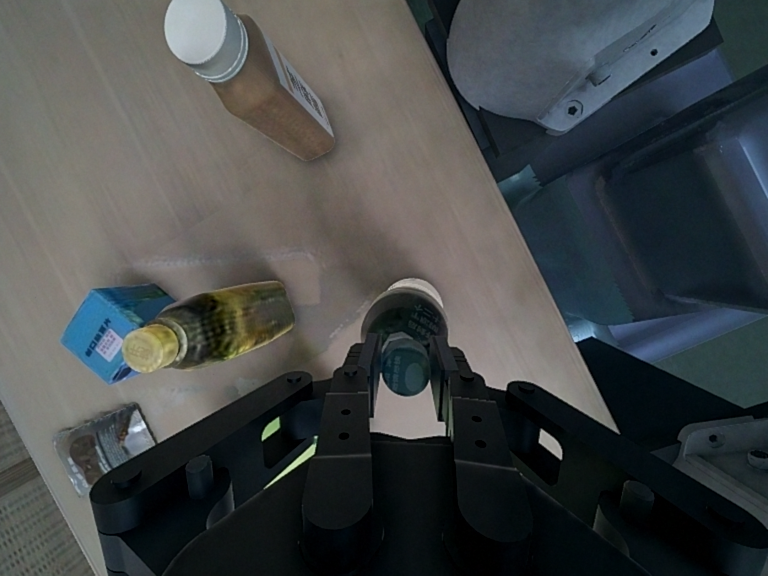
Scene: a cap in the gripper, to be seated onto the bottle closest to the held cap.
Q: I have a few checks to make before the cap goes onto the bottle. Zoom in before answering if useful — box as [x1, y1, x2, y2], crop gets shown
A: [350, 290, 450, 390]
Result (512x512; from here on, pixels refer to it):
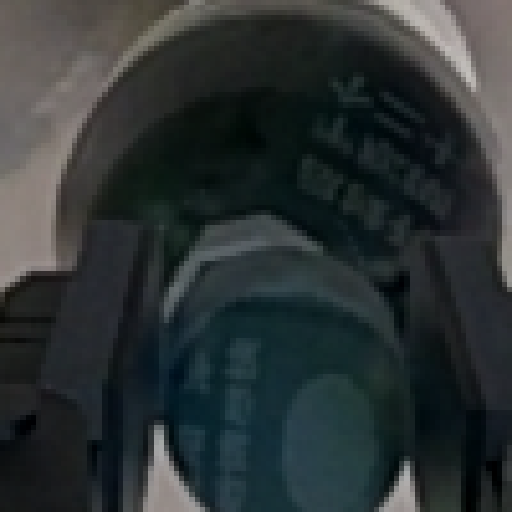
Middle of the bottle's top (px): [246, 321]
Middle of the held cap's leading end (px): [281, 365]
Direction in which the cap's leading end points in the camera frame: [0.04, -0.13, 0.99]
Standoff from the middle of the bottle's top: 28.1 mm
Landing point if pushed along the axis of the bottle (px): [298, 286]
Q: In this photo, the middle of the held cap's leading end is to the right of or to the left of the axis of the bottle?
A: Right
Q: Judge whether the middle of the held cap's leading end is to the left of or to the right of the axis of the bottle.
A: Right
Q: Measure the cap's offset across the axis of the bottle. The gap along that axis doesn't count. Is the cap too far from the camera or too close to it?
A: Too close to the camera, by 5.7 mm.
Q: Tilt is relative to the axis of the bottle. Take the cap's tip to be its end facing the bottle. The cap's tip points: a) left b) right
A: a
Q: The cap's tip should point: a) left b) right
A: b
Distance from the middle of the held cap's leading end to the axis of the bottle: 7.4 mm
